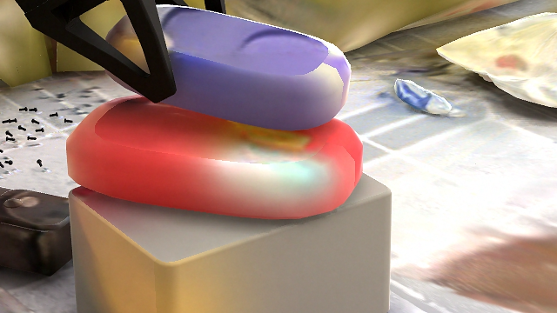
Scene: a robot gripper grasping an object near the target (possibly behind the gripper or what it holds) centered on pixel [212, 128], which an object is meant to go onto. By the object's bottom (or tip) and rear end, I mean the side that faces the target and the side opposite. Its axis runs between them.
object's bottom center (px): (223, 88)
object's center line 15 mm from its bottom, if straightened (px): (222, 62)
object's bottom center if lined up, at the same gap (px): (211, 109)
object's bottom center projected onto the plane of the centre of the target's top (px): (223, 107)
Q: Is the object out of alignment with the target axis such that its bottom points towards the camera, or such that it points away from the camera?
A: away
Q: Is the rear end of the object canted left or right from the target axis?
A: right
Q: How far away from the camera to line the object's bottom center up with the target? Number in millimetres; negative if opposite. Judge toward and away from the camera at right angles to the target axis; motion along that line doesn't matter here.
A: -27
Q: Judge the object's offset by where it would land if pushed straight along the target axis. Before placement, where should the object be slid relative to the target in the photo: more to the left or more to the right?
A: It should be slid more to the left.
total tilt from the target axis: 7 degrees
